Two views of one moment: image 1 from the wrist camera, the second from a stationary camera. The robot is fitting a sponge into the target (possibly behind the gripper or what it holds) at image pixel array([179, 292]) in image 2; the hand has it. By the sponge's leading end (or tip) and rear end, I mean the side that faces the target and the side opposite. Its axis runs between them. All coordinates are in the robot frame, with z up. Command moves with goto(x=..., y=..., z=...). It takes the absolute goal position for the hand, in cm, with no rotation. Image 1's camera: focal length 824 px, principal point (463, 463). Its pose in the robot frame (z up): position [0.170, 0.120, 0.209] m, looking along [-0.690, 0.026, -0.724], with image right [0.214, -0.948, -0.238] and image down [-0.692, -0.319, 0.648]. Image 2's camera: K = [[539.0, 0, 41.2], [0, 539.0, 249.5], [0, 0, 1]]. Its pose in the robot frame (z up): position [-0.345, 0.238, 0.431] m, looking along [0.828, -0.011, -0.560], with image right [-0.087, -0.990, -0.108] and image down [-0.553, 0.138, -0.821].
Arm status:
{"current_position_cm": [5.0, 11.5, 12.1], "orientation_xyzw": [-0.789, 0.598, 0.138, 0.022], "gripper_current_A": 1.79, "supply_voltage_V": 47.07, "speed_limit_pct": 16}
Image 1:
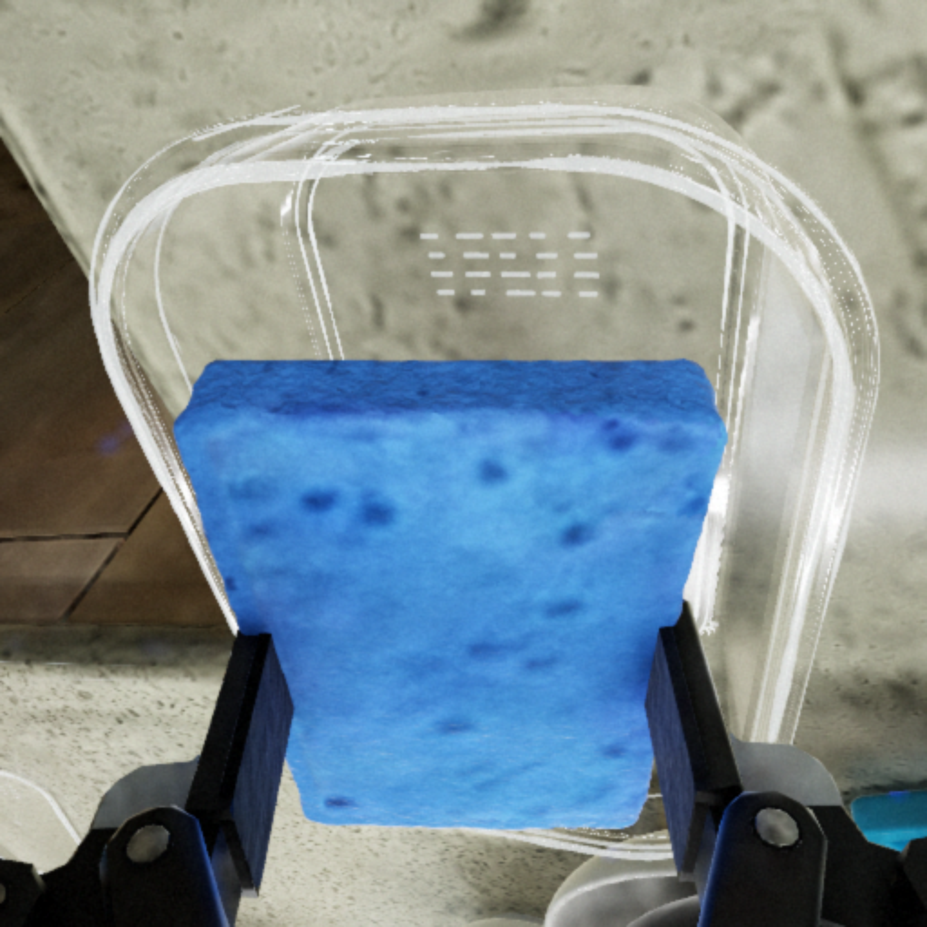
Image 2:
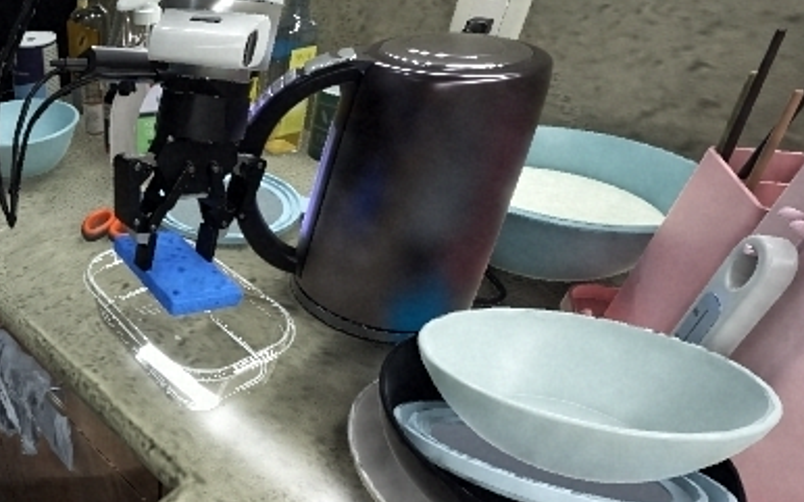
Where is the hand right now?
[5.0, 11.5, 12.1]
